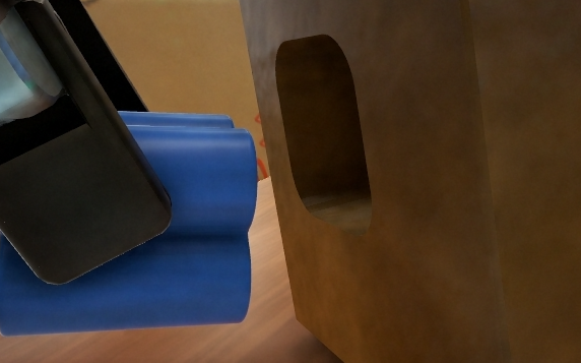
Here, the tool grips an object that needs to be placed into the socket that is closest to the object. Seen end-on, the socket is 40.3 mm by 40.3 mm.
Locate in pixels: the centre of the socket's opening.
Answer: (318, 134)

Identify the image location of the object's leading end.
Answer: (234, 213)

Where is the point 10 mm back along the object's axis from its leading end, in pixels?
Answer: (181, 213)

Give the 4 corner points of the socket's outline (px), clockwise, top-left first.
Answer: (269, 43), (345, 29), (379, 246), (298, 209)

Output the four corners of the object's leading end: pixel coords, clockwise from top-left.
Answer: (222, 109), (262, 138), (248, 341), (214, 267)

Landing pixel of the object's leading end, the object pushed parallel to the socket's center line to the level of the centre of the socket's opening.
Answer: (339, 185)

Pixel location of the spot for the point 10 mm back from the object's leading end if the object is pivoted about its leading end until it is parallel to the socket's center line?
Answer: (183, 226)

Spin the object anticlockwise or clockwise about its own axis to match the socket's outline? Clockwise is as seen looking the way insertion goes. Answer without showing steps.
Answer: Anticlockwise

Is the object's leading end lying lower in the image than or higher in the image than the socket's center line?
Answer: Lower

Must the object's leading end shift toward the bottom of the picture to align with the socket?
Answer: No

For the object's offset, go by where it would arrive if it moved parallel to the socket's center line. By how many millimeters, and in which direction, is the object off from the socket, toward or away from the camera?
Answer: 4.7 mm toward the camera

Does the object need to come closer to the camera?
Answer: No.

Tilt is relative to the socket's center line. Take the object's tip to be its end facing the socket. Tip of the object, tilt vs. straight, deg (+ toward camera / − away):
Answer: 2°

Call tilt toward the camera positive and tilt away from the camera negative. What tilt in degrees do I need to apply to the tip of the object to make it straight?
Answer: -2°

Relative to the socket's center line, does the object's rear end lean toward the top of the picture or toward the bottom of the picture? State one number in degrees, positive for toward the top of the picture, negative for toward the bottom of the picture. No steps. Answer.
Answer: 14

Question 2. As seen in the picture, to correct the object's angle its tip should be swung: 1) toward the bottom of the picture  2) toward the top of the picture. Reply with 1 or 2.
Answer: 2

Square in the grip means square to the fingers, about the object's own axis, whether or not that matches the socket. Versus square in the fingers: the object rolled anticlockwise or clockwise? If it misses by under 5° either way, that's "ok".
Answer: Anticlockwise
